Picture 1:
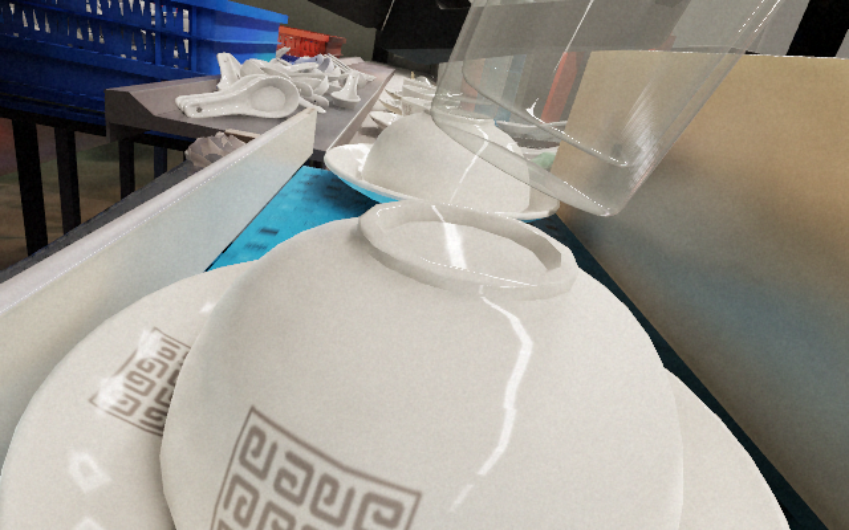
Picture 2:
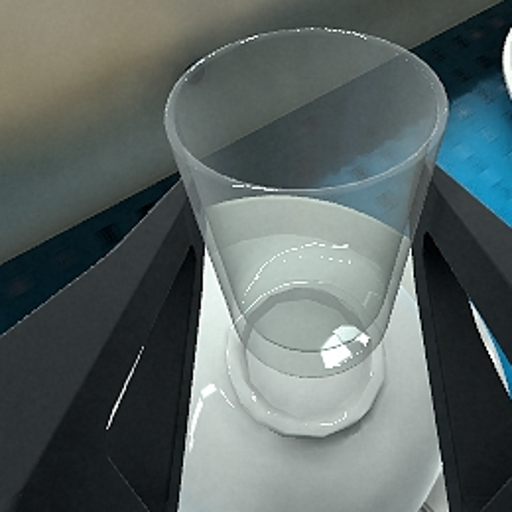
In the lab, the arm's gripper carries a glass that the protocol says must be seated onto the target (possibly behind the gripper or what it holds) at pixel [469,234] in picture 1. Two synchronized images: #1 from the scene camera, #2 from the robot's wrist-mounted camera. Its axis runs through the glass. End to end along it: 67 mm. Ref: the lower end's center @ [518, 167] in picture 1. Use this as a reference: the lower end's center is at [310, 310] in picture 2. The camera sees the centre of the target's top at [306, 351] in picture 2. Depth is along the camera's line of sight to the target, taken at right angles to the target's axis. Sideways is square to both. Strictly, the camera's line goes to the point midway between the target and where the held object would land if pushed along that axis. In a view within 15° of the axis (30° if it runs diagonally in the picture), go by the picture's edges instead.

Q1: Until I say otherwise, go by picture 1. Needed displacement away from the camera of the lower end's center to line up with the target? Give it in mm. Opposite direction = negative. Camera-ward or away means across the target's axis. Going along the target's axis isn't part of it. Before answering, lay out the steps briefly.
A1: Picture 1: lower end at [518, 167], target at [469, 234]
Picture 2: lower end at [310, 310], target at [306, 351]
Let g be the gap along the axis, d the offset away from picture 1's camera, and s the offset to the right in picture 1
s ≈ 6.3 mm
In picture 1 it looks 14.5 mm out along the axis: 0.95 g + 0.31 d - 0.01 s = 14.5
In picture 2 it looks 9.8 mm out along the axis: 0.31 g - 0.75 d + 0.58 s = 9.8
Solving: g = 15.9 mm, d = -1.6 mm
=> 1.6

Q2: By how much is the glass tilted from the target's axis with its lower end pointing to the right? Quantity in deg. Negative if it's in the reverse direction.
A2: -15
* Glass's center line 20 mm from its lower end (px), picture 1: [576, 67]
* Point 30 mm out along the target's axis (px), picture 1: [505, 83]
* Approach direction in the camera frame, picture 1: [-0.19, 0.90, 0.38]
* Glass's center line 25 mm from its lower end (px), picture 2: [308, 249]
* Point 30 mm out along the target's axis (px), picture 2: [324, 314]
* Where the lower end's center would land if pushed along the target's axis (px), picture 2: [301, 329]
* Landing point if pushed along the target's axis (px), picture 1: [498, 243]
